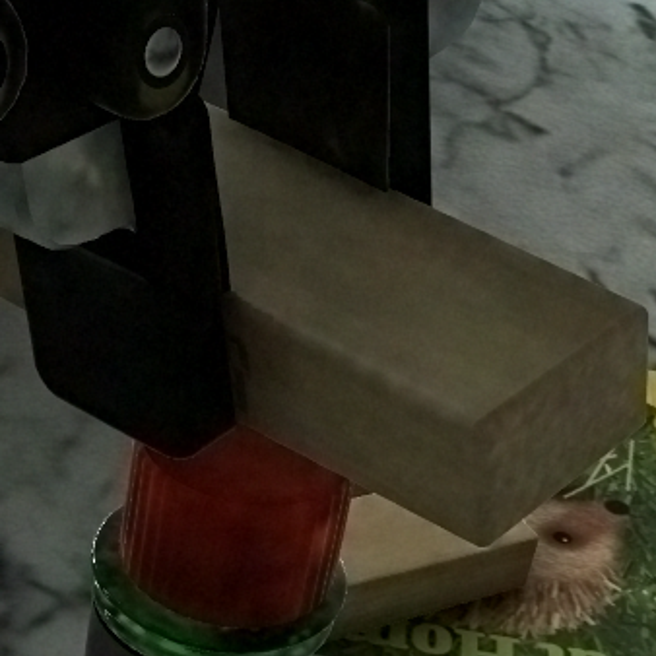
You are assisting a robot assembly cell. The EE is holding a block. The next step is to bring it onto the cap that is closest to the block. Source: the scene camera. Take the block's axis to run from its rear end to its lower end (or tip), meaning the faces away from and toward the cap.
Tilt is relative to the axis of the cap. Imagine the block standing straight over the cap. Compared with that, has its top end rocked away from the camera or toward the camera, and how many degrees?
Toward the camera, 3 degrees.
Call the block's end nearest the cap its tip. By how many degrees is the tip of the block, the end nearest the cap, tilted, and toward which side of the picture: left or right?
12° to the right
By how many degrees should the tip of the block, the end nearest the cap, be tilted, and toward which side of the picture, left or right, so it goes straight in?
12° to the left
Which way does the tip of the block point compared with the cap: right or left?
Right
